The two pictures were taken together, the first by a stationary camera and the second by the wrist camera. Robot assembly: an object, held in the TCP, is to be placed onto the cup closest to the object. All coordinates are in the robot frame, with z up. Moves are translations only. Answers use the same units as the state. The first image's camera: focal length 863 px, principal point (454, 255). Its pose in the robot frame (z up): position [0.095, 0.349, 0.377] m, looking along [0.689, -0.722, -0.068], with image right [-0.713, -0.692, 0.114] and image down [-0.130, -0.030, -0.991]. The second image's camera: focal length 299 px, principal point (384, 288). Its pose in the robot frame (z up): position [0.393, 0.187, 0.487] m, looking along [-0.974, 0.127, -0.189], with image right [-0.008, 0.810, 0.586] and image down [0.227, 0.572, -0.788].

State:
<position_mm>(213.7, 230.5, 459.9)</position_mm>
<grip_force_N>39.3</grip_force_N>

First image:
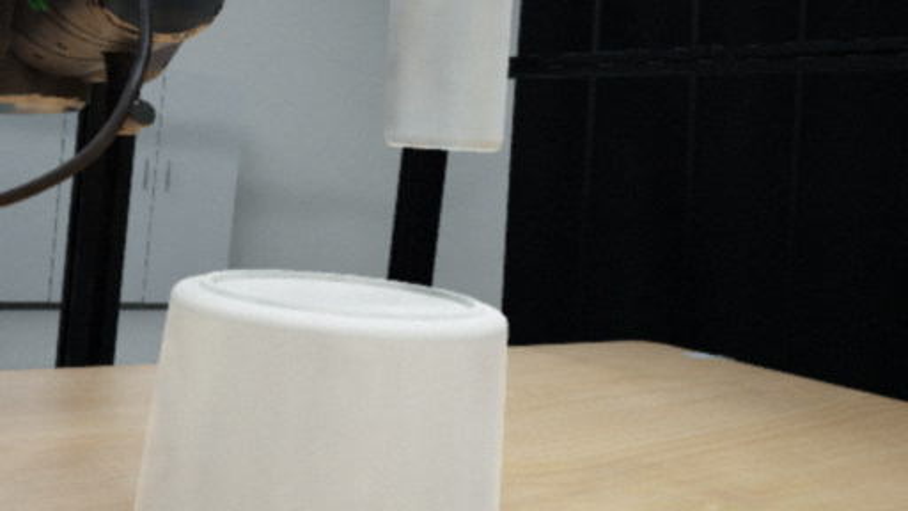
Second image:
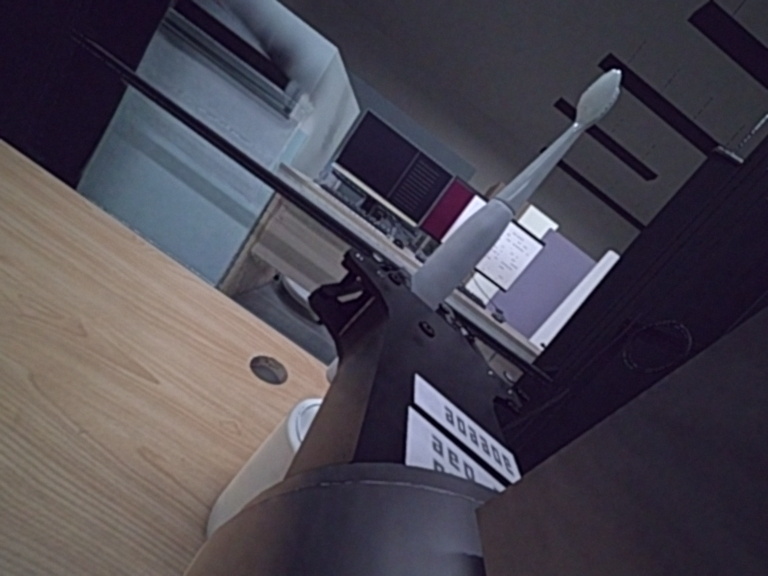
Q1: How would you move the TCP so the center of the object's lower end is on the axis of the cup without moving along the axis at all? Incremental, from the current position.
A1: (4.8, 17.7, 0.0)
